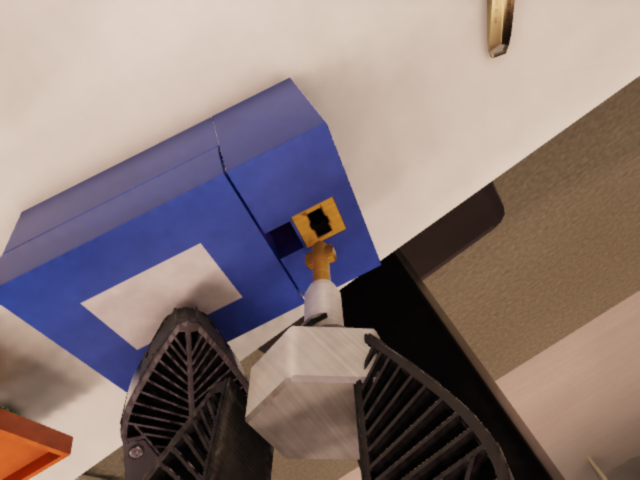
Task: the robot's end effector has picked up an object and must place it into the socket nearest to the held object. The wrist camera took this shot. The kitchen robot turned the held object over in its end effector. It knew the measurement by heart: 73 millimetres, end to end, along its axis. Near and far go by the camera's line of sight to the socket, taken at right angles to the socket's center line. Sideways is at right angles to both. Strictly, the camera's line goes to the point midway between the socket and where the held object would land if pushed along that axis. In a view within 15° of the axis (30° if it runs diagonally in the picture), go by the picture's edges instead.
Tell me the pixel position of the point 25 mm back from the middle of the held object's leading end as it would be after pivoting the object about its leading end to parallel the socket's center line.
x=341, y=287

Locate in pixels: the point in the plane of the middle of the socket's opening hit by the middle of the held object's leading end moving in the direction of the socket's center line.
x=312, y=228

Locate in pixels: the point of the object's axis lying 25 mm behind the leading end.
x=322, y=288

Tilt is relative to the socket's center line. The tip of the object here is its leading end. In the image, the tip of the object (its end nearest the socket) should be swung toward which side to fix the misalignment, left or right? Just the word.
left

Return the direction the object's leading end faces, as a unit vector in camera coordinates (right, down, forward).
[-0.03, -0.60, 0.80]

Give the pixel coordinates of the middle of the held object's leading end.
x=319, y=243

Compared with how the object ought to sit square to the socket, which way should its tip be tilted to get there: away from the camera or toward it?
Toward it

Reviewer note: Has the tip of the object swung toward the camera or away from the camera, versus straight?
The tip has swung 6° away from the camera.

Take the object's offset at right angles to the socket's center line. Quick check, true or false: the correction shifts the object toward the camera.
True

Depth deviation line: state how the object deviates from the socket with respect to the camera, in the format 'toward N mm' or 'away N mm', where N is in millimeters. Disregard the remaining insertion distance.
away 0.8 mm

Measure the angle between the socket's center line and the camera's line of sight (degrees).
39°
